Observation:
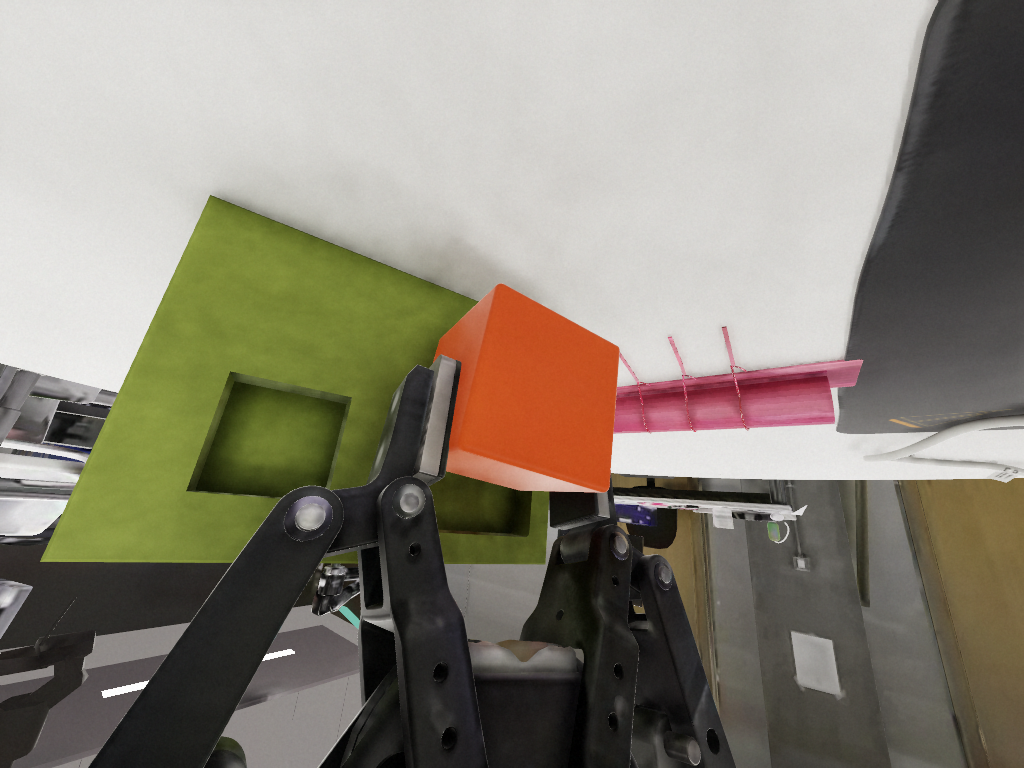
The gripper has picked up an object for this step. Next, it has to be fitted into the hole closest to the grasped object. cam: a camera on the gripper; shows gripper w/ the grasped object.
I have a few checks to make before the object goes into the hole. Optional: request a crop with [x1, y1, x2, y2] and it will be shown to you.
[260, 220, 660, 620]
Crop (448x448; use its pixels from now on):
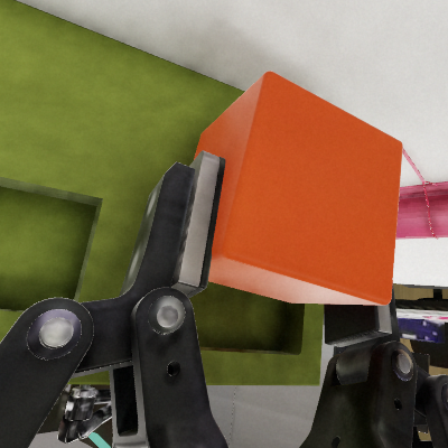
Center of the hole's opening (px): (250,278)
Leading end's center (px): (246,218)
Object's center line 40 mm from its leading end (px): (310,194)
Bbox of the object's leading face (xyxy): [160, 131, 312, 303]
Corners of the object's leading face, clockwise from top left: (200,131), (312,179), (292,303), (160,269)
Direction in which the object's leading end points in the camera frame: [-0.52, 0.24, 0.82]
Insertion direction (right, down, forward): [-0.53, 0.23, 0.82]
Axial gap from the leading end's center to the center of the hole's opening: 8.9 mm
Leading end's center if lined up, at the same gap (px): (261,277)
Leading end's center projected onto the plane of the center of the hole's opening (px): (236,222)
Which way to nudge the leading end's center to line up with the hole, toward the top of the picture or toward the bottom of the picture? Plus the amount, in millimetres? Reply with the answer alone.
Down, 21.6 mm
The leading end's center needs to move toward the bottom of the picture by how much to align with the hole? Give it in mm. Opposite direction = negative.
21.6
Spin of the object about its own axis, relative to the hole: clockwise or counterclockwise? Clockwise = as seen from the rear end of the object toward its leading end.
Clockwise
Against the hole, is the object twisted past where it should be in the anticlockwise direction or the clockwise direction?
clockwise
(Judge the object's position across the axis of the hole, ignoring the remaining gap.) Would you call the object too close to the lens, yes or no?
Yes
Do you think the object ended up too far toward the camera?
Yes
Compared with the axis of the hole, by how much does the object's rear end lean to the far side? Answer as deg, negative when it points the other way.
-1
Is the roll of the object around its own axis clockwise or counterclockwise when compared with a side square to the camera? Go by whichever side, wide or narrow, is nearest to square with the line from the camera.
Clockwise
